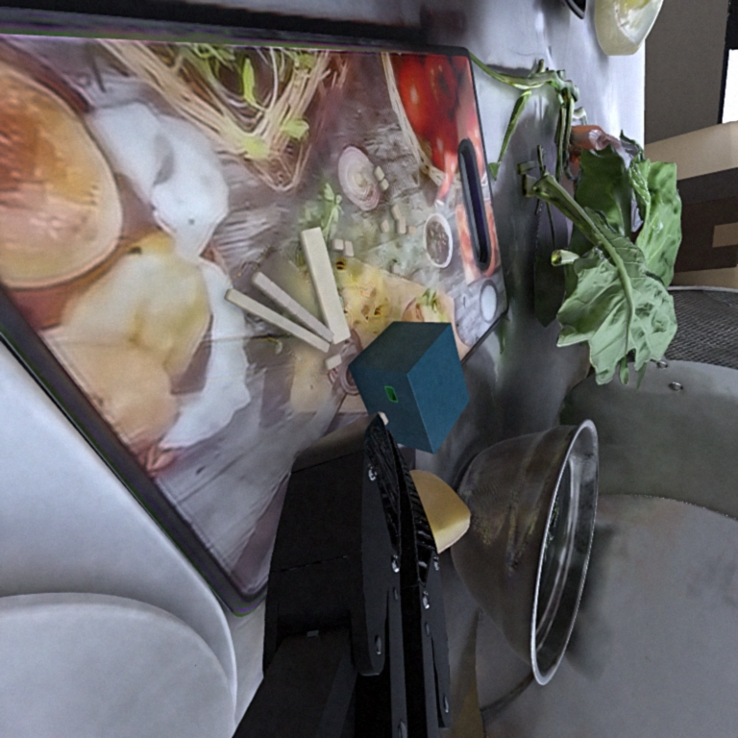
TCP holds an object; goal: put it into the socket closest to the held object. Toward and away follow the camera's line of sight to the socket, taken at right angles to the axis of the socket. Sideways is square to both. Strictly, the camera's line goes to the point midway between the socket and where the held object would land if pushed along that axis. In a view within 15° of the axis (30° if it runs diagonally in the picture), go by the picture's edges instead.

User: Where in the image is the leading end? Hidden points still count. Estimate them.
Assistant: (383, 415)
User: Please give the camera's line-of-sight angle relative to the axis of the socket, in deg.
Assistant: 56°
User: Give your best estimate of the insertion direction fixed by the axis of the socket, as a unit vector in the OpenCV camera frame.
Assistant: [0.57, -0.59, 0.57]
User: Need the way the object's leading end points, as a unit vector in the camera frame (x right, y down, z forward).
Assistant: [0.61, -0.65, 0.45]
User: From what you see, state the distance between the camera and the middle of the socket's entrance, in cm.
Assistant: 17.5 cm
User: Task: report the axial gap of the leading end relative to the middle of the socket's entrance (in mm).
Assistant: 10.9 mm
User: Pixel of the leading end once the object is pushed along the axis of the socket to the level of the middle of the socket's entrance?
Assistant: (395, 401)
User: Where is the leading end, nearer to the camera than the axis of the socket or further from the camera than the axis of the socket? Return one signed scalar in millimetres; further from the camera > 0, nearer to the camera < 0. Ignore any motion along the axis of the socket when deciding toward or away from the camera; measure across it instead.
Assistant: 2.0
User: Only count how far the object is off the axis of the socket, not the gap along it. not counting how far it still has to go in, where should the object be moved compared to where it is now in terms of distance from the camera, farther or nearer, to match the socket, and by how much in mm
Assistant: nearer, 2.0 mm
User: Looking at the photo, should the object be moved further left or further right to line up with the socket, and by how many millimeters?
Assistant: Further left, 3.9 mm
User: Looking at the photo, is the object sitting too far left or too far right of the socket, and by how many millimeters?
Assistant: Too far right, 3.9 mm
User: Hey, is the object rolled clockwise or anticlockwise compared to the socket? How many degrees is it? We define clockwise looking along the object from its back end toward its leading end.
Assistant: Can't tell exactly from this view: probably between 6° clockwise and 23° anticlockwise. I'd look again from closer, or from another side.
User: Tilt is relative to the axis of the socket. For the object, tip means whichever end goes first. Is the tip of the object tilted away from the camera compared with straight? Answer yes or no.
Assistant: no
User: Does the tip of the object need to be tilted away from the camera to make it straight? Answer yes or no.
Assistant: yes
